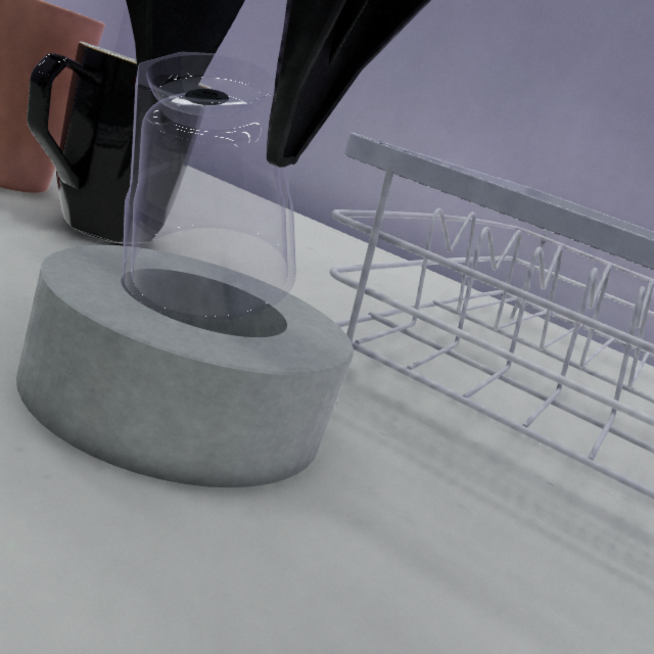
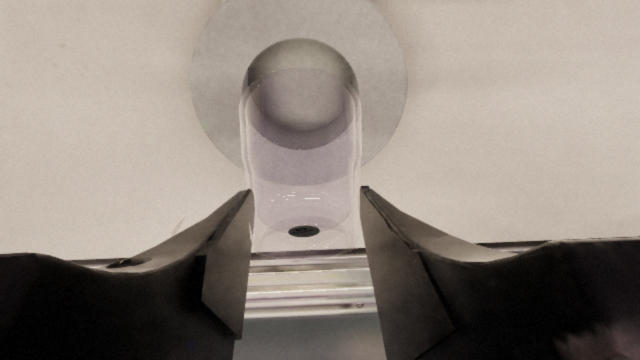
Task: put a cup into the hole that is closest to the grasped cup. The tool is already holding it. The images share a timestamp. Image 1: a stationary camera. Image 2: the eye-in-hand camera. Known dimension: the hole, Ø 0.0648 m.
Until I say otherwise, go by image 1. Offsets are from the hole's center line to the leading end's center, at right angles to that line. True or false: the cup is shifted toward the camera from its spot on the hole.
True
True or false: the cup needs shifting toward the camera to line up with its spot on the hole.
False
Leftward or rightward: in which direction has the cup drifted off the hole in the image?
Leftward
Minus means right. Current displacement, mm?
1.9 mm
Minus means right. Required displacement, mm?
-1.9 mm
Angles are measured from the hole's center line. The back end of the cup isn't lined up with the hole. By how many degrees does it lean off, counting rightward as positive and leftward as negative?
-13.5°
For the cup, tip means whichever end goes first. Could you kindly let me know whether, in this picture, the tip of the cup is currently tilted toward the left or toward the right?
The tip is tilted toward the right.
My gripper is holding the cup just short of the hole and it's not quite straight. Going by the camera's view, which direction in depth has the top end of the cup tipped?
Toward the camera
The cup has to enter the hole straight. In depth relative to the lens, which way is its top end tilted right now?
Toward the lens
